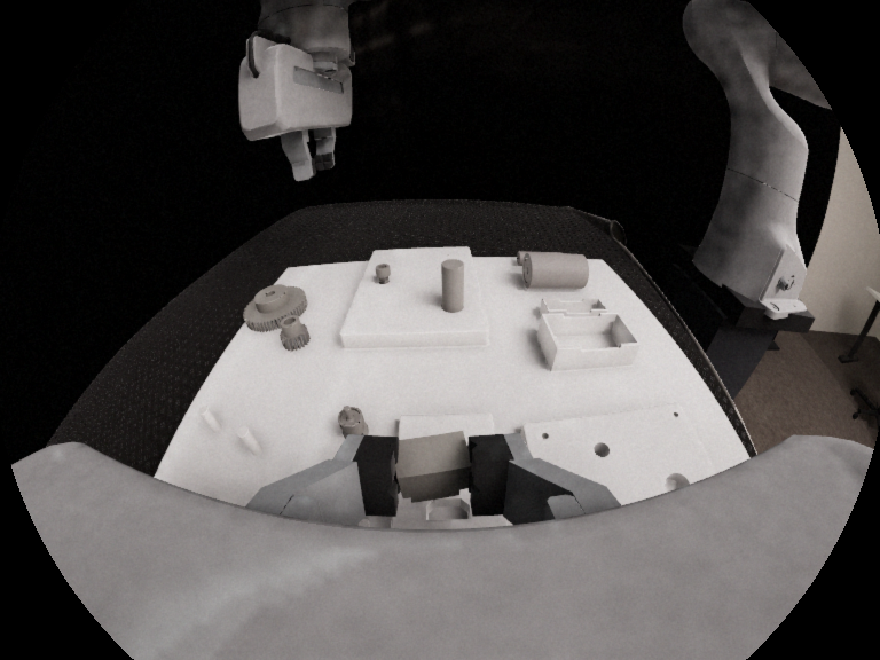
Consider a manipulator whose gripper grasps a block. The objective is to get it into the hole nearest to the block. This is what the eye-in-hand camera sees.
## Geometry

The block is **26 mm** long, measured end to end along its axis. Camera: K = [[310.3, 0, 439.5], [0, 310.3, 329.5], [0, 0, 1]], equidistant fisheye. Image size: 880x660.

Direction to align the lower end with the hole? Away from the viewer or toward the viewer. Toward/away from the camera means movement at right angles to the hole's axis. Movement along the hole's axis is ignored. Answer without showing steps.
away
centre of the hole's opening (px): (448, 509)
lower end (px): (433, 489)
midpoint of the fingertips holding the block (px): (434, 454)
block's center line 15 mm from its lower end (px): (432, 470)
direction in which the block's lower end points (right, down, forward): [0.01, 0.79, 0.61]
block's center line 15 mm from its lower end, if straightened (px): (431, 470)
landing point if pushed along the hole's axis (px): (436, 515)
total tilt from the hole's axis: 1°
